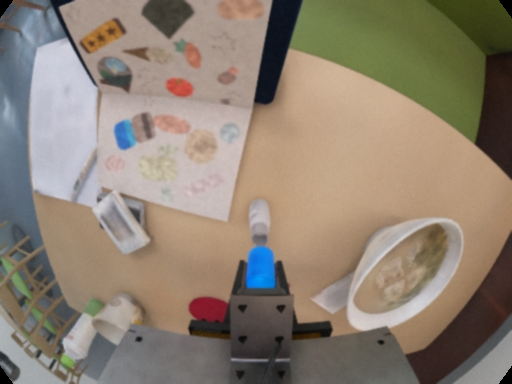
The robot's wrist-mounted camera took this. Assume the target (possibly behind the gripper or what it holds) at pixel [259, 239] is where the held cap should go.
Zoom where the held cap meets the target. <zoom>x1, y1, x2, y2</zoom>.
<zoom>190, 190, 290, 290</zoom>
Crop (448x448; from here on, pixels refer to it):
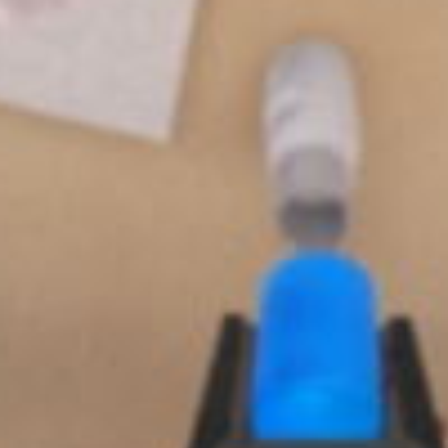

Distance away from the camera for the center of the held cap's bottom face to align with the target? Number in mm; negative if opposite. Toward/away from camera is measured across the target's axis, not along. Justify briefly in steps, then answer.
Leading end at (317, 296), target at (313, 220)
Gap along the axis ≈ 24.5 mm
Pushed straight on, it lands at (316, 232)
Its miss has a component of 12.0 px further from the camera
Scale that way ≈ 3.6 px/mm
Offset = 12.0 / 3.6 = 3.3 mm
Answer: -3.3

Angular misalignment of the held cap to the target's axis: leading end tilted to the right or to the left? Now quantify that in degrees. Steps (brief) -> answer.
Leading end at (317, 296)
30 mm back along its center line: (316, 399)
If it were straight, that would be at (319, 393)
The difference has a component of 3.1 px to the left
At about 5.44 px/mm, that's 3.1 / 5.44 = 0.6 mm
Its back end leans asin(0.6 / 30) = 1° that way, so its leading end points to the right
Answer: right, 1°

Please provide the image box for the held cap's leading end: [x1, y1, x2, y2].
[260, 251, 374, 337]

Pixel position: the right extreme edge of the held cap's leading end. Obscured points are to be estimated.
(375, 295)

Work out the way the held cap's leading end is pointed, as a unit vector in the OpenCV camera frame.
[0.02, -0.39, 0.92]
